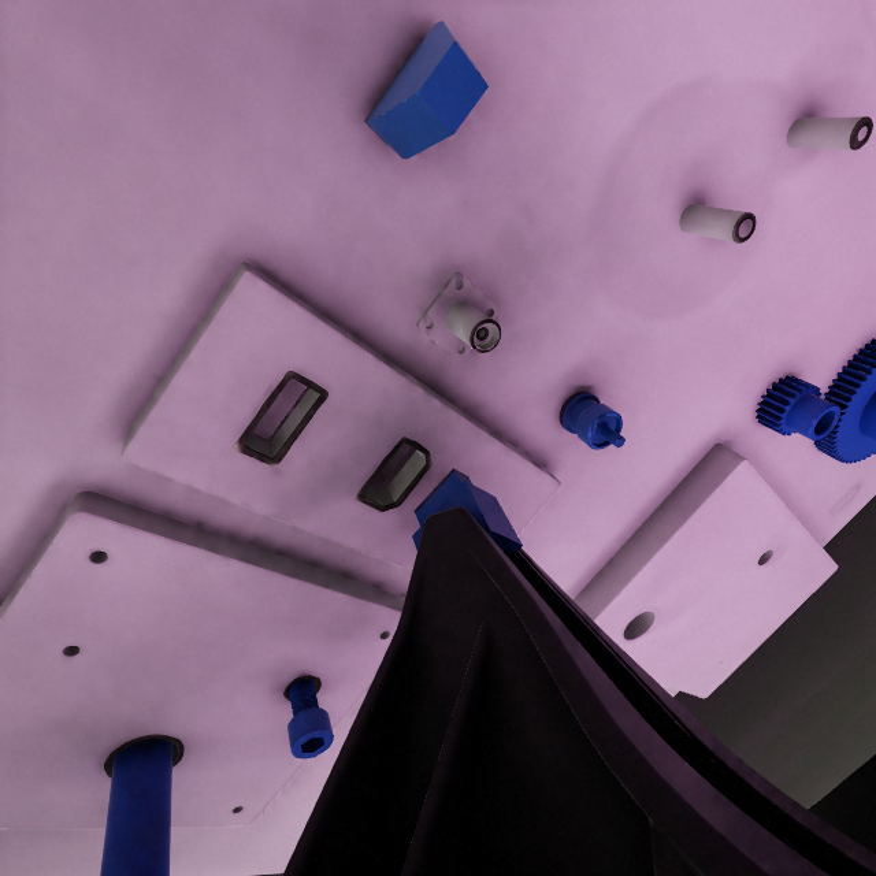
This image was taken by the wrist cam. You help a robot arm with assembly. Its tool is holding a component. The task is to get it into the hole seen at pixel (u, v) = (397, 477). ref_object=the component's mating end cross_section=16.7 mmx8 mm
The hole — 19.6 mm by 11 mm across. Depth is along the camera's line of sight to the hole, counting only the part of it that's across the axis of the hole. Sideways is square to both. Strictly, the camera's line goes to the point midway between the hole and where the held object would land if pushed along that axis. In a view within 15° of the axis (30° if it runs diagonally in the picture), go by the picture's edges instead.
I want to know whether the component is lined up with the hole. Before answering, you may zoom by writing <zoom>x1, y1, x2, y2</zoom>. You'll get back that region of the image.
<zoom>290, 370, 530, 610</zoom>
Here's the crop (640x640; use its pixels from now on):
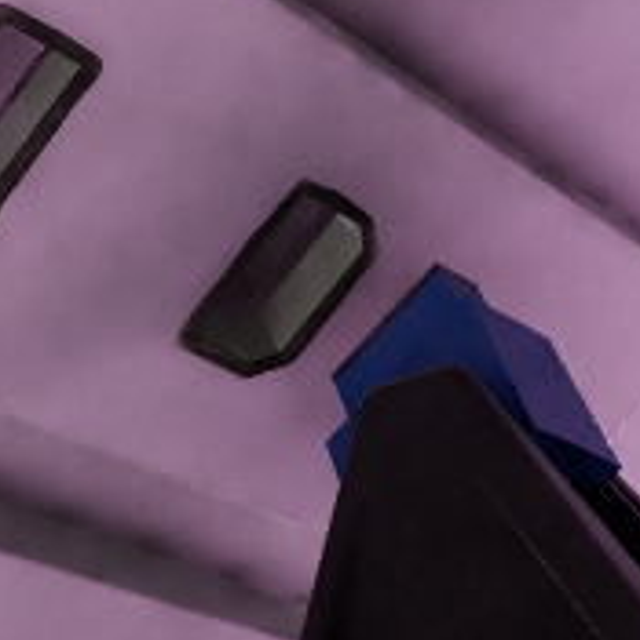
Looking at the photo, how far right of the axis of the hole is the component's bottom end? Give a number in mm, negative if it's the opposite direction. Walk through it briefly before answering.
Leading end at [410, 333], hole at [285, 286]
Gap along the axis ≈ 9.4 mm
Pushed straight in, it lands at [376, 284]
Its miss has a component of 76.5 px right
Scale that way ≈ 9.44 px/mm
Offset = 76.5 / 9.44 = 8.1 mm
So: 8.1
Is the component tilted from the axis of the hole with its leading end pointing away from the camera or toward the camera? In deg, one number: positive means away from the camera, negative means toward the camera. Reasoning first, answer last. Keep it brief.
If it were straight, the component would be seen about 43° from end-on
It's seen about 46° from end-on
Its rear end leans 46 - 43 = 3° away from the camera, so its leading end points toward the camera
So: -3
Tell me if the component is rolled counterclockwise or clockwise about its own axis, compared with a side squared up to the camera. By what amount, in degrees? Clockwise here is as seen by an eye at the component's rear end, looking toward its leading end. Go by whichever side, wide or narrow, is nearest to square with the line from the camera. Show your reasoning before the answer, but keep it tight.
Across its leading end, its midline runs from [358, 387] to [463, 276]
Square to the camera, that would run from [336, 367] to [483, 298]
So it's rolled about 29° counterclockwise
So: counterclockwise, 29°
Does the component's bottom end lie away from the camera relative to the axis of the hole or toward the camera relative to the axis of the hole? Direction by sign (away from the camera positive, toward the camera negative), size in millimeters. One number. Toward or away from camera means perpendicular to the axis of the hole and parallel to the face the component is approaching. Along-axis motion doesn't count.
6.6
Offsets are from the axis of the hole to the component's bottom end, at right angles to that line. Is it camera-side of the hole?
No.
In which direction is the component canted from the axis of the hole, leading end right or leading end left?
right
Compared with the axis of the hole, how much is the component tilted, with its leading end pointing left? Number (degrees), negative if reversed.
-7
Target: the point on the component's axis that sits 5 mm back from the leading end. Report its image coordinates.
[425, 365]
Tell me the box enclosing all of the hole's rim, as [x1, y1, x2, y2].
[196, 196, 365, 364]
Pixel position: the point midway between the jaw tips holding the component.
[465, 403]
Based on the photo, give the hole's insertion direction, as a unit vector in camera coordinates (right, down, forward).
[-0.38, -0.47, 0.79]
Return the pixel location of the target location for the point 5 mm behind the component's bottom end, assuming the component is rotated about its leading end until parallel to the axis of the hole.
[429, 361]
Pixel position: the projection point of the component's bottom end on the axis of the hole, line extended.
[316, 336]
